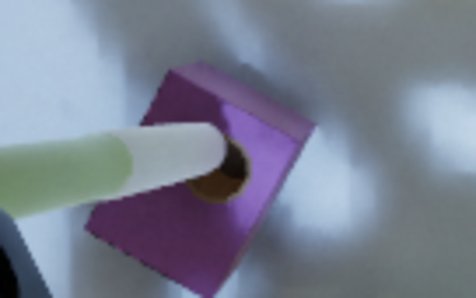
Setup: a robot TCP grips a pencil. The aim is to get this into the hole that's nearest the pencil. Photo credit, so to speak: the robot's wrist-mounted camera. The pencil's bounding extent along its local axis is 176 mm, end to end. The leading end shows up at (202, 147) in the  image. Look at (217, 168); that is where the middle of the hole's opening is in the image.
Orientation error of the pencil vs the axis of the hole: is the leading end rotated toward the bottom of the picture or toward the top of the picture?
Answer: Down

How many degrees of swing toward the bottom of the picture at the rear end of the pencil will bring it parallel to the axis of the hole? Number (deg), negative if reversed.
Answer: 2.8

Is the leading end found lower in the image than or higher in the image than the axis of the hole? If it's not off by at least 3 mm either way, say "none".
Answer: Higher

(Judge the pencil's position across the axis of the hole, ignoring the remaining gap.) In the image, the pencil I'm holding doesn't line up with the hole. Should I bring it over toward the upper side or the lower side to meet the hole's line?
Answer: lower
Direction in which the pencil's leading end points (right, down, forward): [0.27, -0.02, 0.96]

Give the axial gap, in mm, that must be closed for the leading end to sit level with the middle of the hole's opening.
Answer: Unclear when looking along the axis: about 0 to 15 mm. A look from the side would settle it.
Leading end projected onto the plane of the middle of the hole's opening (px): (210, 143)
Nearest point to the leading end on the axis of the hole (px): (210, 174)
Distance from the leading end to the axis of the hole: 4.0 mm
